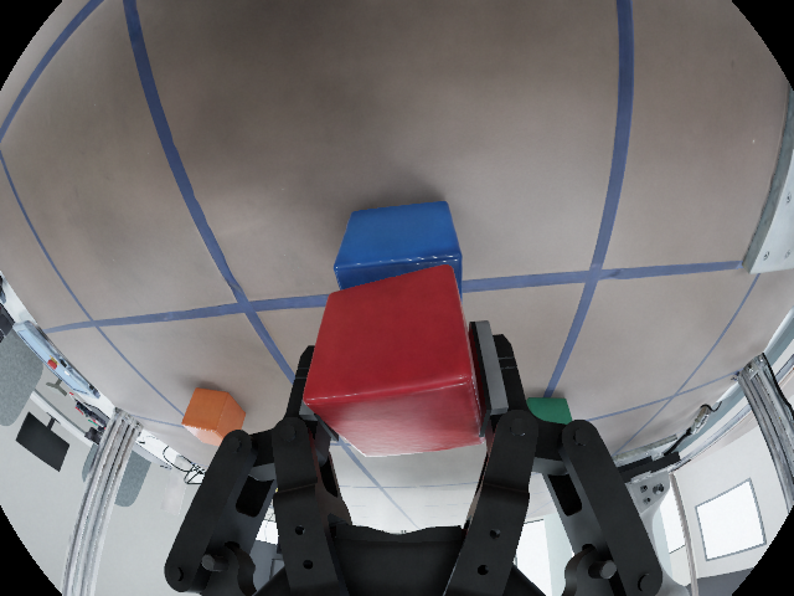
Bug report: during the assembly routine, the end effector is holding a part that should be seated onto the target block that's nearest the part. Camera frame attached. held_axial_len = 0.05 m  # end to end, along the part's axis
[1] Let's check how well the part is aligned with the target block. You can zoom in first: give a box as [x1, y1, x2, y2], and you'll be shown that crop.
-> [270, 230, 530, 490]
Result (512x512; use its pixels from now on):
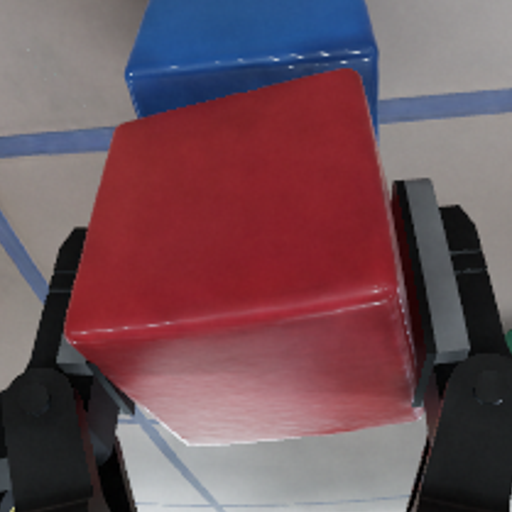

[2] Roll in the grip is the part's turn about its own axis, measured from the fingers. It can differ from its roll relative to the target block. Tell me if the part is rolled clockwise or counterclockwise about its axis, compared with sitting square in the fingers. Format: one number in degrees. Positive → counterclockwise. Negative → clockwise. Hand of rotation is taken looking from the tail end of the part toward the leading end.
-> 11

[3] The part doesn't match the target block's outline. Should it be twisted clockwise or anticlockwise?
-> clockwise

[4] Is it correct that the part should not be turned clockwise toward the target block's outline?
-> No

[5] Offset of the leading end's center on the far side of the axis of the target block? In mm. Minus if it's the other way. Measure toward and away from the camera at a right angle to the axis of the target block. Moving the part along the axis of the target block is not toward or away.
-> 4

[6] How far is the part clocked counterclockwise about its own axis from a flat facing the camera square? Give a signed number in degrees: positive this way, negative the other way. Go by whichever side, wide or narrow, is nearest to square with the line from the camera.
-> 17

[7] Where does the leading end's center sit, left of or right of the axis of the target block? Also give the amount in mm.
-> right, 1 mm

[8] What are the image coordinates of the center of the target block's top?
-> (263, 155)

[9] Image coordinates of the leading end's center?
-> (266, 176)

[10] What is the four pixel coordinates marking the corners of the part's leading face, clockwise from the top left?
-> (113, 119), (355, 59), (395, 223), (201, 260)

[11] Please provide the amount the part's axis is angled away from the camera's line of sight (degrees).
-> 46 degrees

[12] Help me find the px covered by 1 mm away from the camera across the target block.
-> 3.4

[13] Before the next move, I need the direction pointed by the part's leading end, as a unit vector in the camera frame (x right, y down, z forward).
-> [0.02, -0.66, 0.75]

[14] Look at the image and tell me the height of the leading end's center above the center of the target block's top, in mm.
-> 2 mm

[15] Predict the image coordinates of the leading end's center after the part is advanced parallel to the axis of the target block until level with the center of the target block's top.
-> (266, 169)

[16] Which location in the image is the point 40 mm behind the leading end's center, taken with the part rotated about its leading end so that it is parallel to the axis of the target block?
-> (264, 343)

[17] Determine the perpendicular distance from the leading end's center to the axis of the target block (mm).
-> 4 mm
